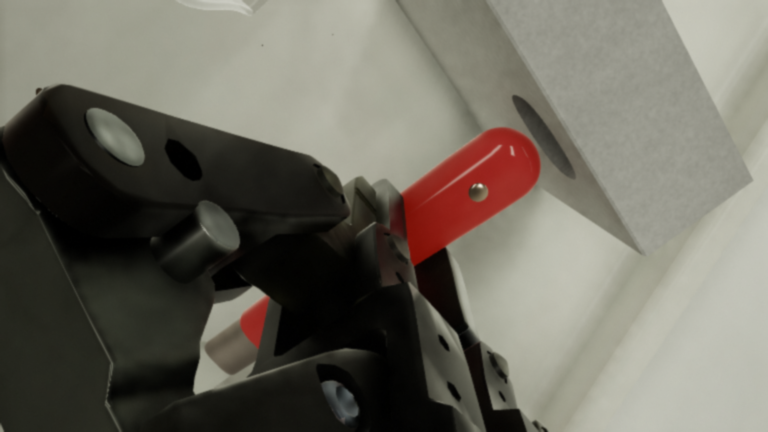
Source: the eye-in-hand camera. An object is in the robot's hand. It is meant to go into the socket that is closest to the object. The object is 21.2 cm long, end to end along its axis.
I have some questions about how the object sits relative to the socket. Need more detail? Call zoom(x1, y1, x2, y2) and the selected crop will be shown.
zoom(350, 20, 630, 300)
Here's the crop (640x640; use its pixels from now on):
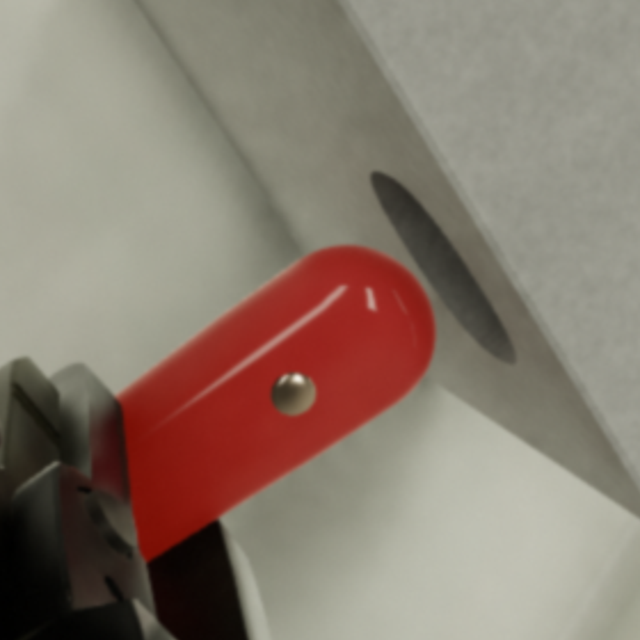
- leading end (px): (419,282)
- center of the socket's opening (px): (442,268)
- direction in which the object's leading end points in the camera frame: [0.80, -0.56, -0.24]
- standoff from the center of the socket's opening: 3 mm
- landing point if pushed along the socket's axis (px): (440,267)
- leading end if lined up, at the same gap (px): (421,284)
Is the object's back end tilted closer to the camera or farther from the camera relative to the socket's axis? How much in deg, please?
9.8° farther
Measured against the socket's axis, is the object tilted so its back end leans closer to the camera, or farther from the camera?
farther
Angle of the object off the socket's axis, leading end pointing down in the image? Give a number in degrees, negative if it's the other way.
2.1
